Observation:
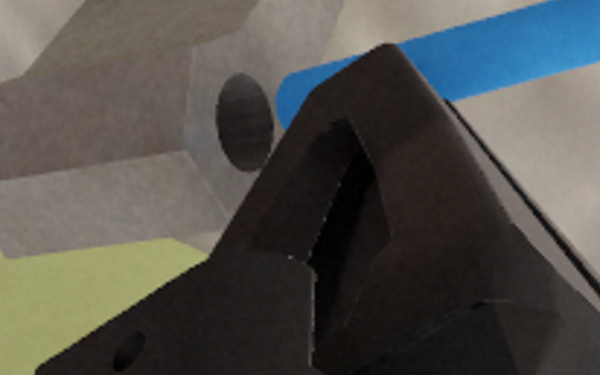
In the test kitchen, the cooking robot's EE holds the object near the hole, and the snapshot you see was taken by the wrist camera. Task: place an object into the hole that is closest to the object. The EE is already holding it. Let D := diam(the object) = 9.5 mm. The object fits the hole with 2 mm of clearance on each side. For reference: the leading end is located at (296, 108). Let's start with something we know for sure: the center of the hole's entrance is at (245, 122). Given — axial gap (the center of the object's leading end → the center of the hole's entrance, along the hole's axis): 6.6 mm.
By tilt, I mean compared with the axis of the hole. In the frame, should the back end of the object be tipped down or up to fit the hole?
down
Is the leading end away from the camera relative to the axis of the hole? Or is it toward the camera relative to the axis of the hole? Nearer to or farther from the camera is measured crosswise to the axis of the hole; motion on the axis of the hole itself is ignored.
away
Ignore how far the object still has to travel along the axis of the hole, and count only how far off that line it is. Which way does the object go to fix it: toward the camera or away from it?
Toward the camera, 3.2 mm.
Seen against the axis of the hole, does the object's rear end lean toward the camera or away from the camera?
toward
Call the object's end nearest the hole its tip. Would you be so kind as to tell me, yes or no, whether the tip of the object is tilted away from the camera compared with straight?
Yes
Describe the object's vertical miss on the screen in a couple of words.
Too far up
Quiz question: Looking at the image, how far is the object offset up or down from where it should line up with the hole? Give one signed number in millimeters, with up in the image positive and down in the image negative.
+0.8 mm
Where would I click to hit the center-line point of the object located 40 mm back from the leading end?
(526, 44)
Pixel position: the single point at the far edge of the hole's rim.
(272, 117)
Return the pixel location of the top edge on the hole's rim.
(238, 73)
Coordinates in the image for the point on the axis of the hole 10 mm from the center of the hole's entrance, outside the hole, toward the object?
(304, 112)
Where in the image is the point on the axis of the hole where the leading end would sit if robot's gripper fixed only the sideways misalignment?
(284, 115)
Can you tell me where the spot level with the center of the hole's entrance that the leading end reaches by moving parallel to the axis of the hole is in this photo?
(257, 114)
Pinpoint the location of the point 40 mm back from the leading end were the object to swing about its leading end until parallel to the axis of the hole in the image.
(555, 62)
